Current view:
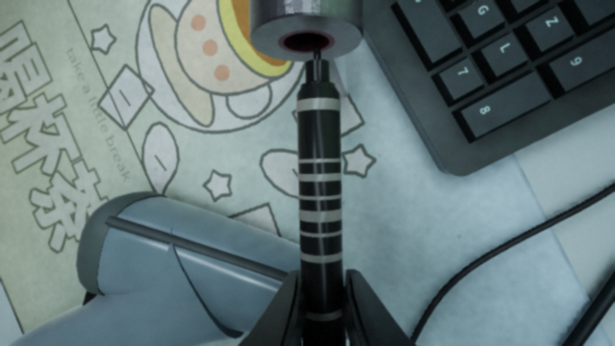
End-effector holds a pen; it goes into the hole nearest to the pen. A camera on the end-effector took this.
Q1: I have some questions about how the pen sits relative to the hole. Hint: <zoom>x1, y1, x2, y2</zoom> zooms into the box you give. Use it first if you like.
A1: <zoom>200, 10, 460, 270</zoom>
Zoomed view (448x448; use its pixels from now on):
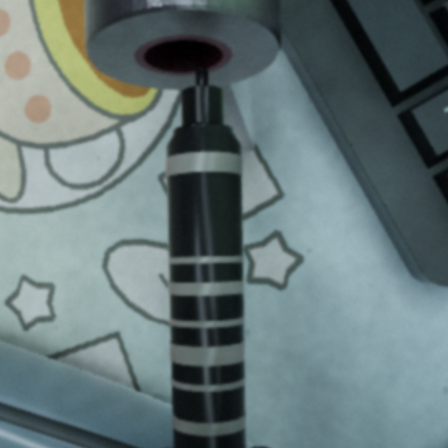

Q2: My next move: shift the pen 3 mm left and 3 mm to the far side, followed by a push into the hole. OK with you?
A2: Yes. It's already straight, so go ahead.

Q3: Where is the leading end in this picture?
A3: (201, 66)

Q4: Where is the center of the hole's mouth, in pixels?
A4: (183, 57)

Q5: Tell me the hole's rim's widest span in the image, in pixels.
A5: 79

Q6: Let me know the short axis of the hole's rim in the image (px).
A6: 32

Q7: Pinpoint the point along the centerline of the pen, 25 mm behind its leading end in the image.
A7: (204, 219)

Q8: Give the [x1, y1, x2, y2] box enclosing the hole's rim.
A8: [144, 39, 222, 72]

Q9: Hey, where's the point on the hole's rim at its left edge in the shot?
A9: (143, 58)

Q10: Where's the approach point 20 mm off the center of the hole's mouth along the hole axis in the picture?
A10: (185, 175)

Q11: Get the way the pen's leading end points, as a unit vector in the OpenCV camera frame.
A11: [-0.02, -1.00, -0.04]

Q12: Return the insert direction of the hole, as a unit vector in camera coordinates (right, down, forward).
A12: [-0.02, -1.00, -0.02]

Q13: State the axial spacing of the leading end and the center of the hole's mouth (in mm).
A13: 3

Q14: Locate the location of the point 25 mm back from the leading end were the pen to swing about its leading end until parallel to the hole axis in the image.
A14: (204, 219)

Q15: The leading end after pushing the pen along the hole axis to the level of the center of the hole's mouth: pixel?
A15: (201, 49)
